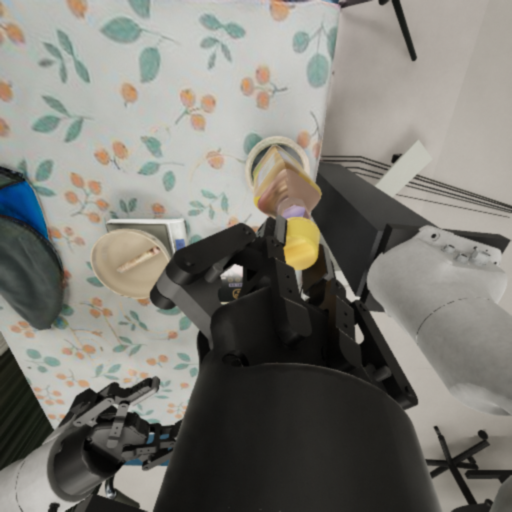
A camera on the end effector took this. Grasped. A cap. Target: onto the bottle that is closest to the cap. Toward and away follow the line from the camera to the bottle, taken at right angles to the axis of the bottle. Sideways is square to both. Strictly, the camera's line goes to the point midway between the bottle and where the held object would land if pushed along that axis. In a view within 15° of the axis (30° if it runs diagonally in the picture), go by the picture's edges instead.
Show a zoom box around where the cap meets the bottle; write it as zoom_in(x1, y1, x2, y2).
zoom_in(230, 170, 330, 270)
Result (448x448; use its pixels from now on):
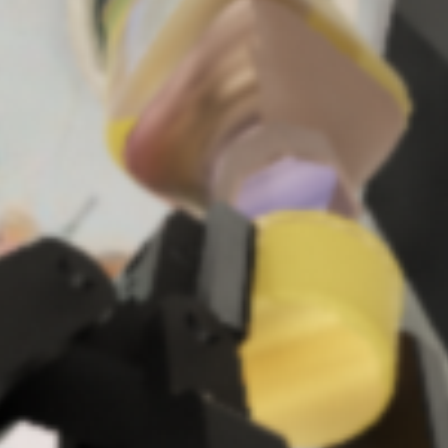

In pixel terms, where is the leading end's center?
(302, 294)

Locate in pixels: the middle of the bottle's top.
(291, 217)

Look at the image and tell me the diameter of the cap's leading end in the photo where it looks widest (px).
200

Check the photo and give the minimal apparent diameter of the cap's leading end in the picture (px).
161

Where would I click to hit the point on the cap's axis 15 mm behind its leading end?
(294, 350)

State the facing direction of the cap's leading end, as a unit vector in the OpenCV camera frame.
[0.19, -0.64, 0.75]

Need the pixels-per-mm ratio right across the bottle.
5.4

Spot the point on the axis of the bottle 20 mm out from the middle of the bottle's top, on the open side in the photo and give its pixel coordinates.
(306, 258)

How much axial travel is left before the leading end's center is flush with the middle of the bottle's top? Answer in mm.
35.0 mm

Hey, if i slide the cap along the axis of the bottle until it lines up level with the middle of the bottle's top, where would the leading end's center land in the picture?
(276, 218)

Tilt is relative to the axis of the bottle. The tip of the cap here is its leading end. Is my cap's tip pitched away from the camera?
No.

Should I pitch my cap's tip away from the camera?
Yes.

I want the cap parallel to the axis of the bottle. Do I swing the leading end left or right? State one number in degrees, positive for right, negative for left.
-15

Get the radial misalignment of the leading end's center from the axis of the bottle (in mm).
2.9
